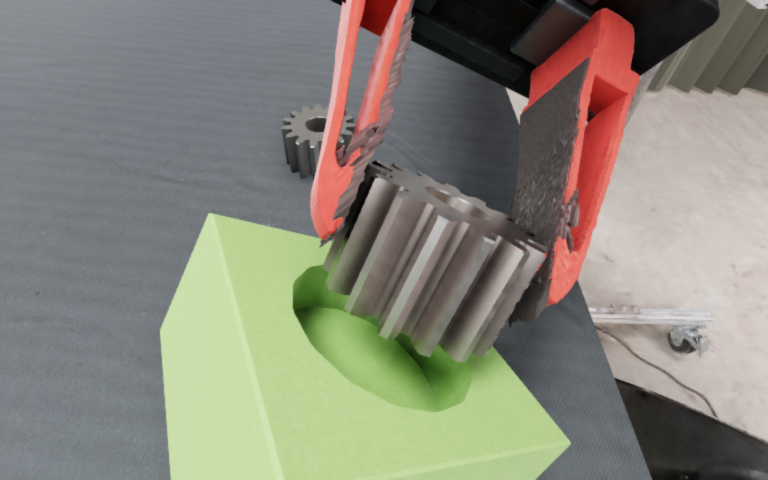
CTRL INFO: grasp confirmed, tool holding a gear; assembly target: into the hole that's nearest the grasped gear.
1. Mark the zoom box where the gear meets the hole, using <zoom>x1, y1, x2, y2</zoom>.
<zoom>180, 100, 560, 480</zoom>
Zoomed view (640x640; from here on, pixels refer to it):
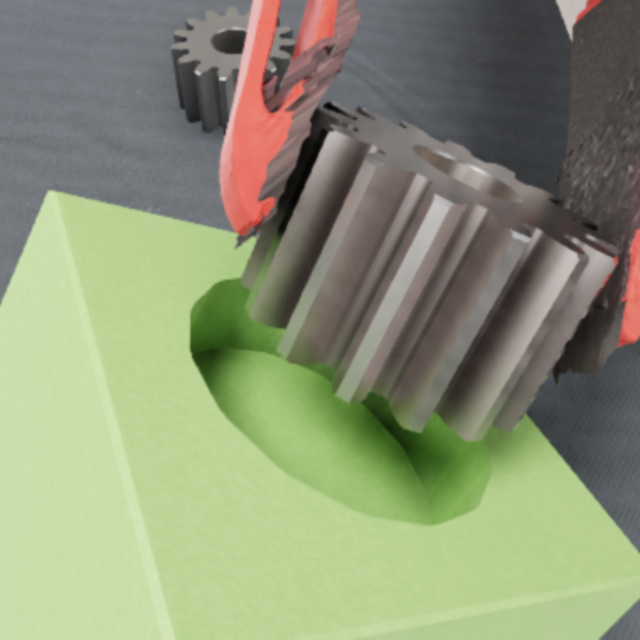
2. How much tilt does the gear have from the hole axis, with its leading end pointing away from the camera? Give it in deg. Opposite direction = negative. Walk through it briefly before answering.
If it were straight, the gear would be seen about 64° from end-on
It's seen about 66° from end-on
Its tail end leans 66 - 64 = 2° away from the camera, so its leading end points towards the camera
So: -2
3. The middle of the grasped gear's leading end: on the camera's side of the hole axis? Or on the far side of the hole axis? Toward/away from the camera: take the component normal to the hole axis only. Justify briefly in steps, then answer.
Leading end at (382, 336), hole at (346, 381)
Gap along the axis ≈ 7.7 mm
Pushed straight in, it lands at (355, 377)
Its miss has a component of 8.0 px away from the camera
Scale that way ≈ 3.55 px/mm
Offset = 8.0 / 3.55 = 2.3 mm
So: Far side
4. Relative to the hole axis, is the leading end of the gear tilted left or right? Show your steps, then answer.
Leading end at (382, 336)
20 mm back along its center line: (447, 211)
If it were straight, that would be at (461, 220)
The difference has a component of 16.3 px left
At about 7.77 px/mm, that's 16.3 / 7.77 = 2.1 mm
Its tail end leans asin(2.1 / 20) = 6° that way, so its leading end points right
So: Right
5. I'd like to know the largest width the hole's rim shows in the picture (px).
349
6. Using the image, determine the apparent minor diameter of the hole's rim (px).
179
